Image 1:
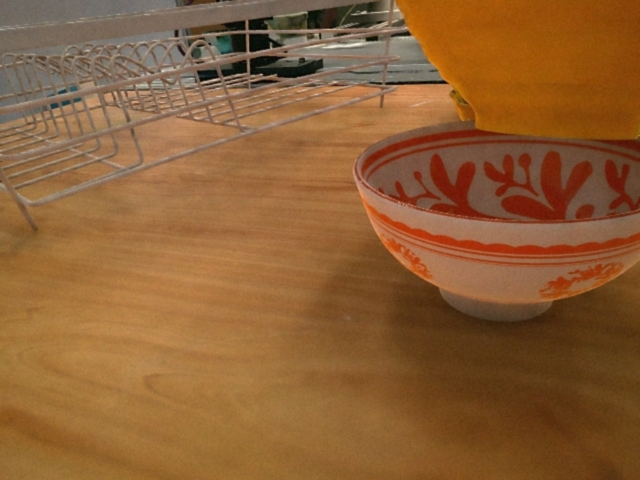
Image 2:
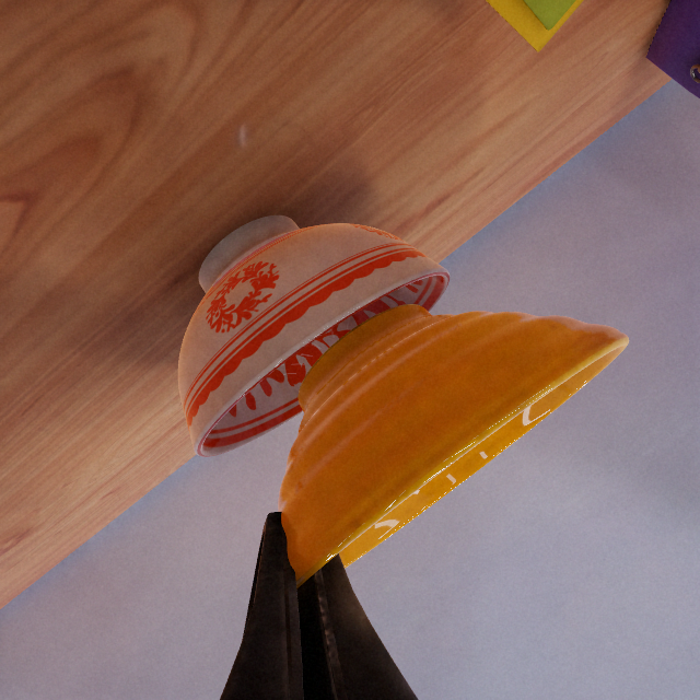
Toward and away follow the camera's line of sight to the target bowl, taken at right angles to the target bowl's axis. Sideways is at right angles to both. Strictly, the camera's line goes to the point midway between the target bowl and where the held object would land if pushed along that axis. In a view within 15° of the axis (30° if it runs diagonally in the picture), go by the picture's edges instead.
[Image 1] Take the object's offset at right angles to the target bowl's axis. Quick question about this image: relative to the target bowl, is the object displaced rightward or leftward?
It's displaced rightward.
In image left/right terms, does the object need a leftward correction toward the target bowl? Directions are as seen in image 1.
Yes
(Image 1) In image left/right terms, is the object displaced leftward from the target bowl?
No
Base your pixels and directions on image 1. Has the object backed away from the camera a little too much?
Yes
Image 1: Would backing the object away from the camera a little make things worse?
Yes
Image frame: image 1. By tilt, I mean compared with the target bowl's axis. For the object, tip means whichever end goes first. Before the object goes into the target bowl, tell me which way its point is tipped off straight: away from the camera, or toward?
Toward
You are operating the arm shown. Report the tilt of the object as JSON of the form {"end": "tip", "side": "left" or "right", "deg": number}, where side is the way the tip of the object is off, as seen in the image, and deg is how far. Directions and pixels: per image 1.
{"end": "tip", "side": "left", "deg": 2.7}
